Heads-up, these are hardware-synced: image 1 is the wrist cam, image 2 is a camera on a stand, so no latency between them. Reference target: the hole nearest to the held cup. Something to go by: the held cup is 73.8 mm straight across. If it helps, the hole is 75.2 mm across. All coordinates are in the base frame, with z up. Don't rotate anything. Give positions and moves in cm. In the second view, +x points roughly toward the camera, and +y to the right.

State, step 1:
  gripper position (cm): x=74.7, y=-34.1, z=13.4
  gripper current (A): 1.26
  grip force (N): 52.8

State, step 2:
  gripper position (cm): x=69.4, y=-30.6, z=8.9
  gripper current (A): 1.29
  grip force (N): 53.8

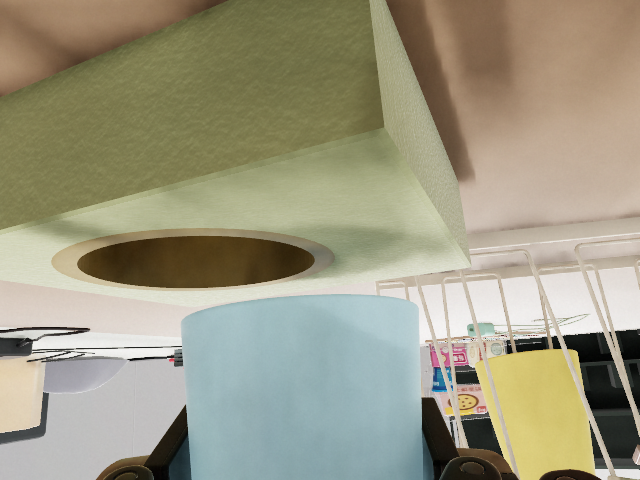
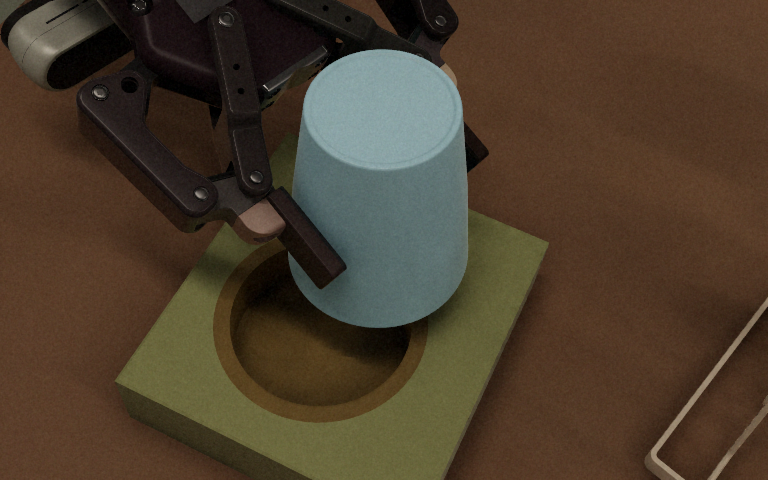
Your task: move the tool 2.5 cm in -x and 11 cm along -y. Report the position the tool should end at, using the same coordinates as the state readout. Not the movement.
x=66.9, y=-41.6, z=8.9
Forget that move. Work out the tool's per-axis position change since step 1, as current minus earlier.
x=-5.3, y=3.5, z=-4.5
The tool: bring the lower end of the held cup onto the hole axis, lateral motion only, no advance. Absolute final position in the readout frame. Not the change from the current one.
x=71.9, y=-32.6, z=8.9
